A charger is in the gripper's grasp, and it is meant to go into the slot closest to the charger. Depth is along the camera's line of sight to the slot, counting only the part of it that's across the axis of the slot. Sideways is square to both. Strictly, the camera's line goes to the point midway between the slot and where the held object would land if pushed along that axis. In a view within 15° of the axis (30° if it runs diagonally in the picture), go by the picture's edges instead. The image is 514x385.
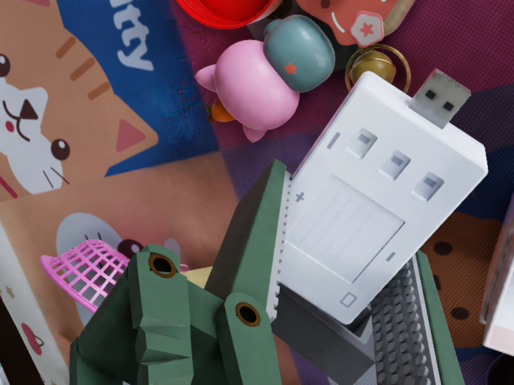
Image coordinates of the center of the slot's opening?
(320, 289)
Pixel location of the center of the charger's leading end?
(298, 277)
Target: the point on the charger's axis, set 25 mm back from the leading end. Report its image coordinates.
(337, 229)
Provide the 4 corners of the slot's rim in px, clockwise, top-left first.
(283, 244), (372, 311), (359, 338), (265, 265)
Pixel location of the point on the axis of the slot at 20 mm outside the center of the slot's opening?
(346, 256)
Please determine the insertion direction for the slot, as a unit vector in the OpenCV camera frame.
[-0.44, 0.72, 0.54]
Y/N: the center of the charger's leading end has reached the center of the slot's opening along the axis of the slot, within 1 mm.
no
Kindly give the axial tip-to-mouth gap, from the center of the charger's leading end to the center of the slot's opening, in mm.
16 mm
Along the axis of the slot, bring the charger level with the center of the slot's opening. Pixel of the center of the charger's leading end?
(278, 305)
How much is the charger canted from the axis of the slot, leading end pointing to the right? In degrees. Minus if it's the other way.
-1
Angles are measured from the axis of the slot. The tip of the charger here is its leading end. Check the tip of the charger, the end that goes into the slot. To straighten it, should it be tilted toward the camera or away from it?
Away from it
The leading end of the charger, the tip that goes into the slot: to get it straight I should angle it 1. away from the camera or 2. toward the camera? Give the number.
1
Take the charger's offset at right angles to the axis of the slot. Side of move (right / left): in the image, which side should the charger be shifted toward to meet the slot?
Right
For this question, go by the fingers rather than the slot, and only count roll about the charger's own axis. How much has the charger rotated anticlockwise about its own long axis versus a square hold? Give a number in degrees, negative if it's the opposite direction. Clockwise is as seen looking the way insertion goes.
-11
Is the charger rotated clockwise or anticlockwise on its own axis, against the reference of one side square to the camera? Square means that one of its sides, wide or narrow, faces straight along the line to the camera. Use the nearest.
anticlockwise
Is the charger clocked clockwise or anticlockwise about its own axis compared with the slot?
anticlockwise
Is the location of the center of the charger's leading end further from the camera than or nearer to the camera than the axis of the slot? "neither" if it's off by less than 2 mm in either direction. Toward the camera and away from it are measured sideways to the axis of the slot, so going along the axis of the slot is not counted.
nearer
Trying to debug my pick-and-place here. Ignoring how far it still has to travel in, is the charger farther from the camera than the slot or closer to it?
Closer
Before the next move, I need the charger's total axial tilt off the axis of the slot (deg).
2 deg
